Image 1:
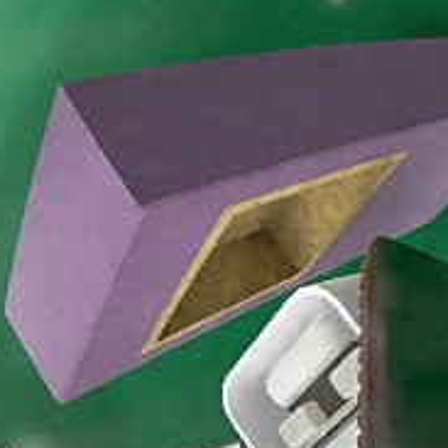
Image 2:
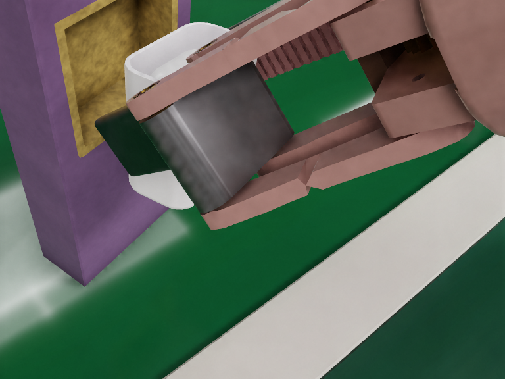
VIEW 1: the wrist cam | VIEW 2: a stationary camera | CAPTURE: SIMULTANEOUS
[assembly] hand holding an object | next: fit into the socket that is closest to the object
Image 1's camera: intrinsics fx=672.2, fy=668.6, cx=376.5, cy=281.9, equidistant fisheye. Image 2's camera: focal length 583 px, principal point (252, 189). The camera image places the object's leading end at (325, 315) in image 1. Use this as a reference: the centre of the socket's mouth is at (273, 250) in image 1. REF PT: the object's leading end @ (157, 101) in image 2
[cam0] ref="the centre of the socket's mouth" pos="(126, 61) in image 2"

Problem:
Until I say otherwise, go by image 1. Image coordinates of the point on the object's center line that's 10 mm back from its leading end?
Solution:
(351, 349)
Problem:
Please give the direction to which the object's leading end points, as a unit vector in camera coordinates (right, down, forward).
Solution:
[-0.60, -0.75, 0.26]
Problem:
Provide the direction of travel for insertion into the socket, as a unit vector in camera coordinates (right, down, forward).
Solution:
[-0.61, -0.78, 0.14]
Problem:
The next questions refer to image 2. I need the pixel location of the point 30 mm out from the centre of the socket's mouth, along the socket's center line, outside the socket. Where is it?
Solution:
(195, 99)
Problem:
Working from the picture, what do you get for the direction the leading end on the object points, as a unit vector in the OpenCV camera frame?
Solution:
[-0.87, -0.39, 0.31]
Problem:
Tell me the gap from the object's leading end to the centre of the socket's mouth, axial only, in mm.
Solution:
18 mm
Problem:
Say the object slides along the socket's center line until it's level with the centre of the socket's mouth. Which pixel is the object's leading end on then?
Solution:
(118, 78)
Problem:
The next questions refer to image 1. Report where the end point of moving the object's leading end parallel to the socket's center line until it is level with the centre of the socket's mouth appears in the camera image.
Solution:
(280, 255)
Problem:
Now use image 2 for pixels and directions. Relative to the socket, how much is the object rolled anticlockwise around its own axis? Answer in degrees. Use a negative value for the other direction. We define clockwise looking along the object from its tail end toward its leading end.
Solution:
-9
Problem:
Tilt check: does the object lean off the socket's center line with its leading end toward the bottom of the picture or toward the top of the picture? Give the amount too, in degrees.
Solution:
down, 7 degrees
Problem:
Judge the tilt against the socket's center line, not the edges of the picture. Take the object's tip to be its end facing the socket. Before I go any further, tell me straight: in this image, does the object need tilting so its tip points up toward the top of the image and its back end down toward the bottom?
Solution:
Yes
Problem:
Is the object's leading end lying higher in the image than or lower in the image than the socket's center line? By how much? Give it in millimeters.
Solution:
lower, 7 mm
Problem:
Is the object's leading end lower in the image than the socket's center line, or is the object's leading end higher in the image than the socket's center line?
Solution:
lower
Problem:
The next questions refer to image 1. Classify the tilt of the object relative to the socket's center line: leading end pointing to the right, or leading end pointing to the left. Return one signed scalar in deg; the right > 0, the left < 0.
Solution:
0
